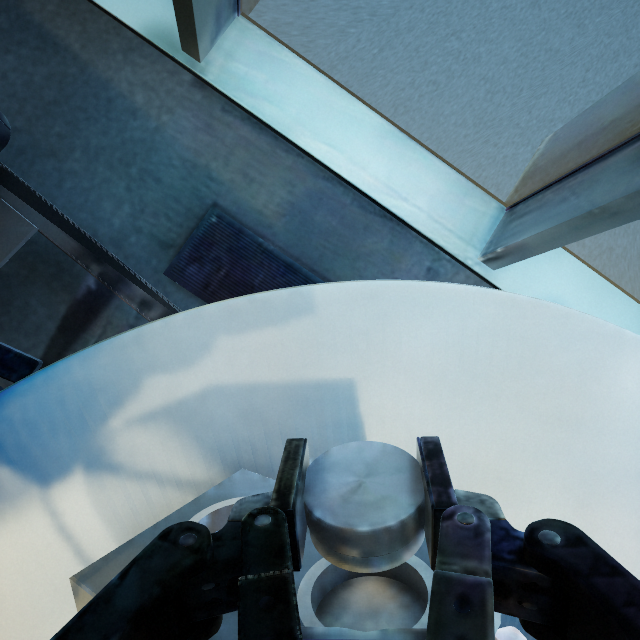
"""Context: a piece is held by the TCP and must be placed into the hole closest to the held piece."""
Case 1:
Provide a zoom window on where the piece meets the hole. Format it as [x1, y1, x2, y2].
[240, 350, 530, 640]
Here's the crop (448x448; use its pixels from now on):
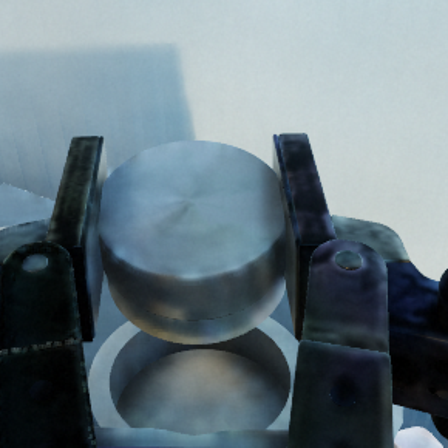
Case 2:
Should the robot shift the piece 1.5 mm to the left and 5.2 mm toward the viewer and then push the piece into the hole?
No. That move goes the wrong way. Swing the piece's rear end 11° away from the viewer, pivoting on its leading end. Move the piece 1.5 mm to the left and 5.2 mm away from the viewer. Then guide it straight in.
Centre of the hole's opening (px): x=198, y=374
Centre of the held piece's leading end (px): x=196, y=266
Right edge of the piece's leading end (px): x=286, y=259
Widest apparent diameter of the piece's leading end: 181 px
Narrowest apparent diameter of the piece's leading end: 141 px
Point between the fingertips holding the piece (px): x=188, y=171
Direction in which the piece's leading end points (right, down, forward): [0.11, 0.90, 0.41]
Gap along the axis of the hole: 31.5 mm
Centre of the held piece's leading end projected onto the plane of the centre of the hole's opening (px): x=207, y=392
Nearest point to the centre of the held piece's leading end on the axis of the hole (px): x=188, y=251
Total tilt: 11°
